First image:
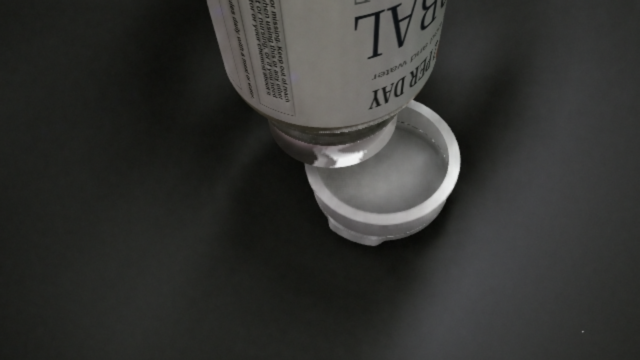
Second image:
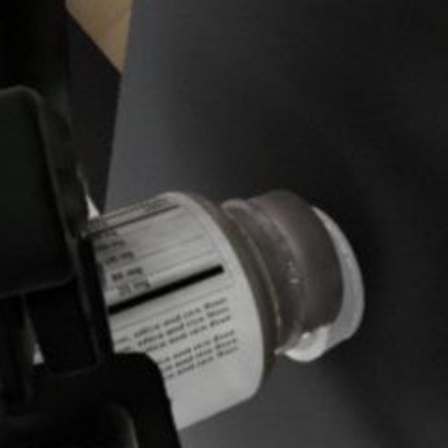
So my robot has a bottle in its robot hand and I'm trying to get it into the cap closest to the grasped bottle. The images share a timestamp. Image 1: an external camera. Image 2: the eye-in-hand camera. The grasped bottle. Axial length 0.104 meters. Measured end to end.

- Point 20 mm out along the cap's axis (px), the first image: (384, 107)
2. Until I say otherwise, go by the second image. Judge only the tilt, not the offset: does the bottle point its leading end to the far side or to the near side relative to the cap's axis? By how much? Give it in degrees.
0 degrees
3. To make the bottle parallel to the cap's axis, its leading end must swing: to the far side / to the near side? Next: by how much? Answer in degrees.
0 degrees
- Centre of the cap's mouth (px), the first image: (381, 154)
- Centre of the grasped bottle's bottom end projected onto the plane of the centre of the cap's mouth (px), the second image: (304, 257)
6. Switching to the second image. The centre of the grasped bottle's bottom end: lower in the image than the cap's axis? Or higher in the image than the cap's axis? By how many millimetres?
Higher, 5.0 mm
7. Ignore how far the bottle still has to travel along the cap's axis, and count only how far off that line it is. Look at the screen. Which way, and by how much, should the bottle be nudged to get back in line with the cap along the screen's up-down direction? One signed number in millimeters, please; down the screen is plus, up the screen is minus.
+5.0 mm
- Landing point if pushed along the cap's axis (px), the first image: (332, 119)
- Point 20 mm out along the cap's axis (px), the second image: (215, 312)
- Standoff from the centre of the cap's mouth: 2.4 mm
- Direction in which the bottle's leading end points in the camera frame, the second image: [0.91, -0.31, 0.28]
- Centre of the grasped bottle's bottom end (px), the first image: (332, 113)
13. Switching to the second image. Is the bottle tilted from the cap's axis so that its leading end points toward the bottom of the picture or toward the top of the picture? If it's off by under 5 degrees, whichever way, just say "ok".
ok
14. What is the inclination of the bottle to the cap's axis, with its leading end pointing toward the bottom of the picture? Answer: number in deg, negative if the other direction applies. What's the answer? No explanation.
-1
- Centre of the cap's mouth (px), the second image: (280, 287)
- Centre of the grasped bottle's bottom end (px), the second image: (296, 260)
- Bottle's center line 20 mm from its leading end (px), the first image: (329, 62)
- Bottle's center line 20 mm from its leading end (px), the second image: (227, 287)
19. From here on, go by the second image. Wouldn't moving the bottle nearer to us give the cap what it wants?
No
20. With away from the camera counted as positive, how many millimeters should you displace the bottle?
17.1 mm
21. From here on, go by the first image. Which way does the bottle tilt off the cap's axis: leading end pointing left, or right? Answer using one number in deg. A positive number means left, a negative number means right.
+1
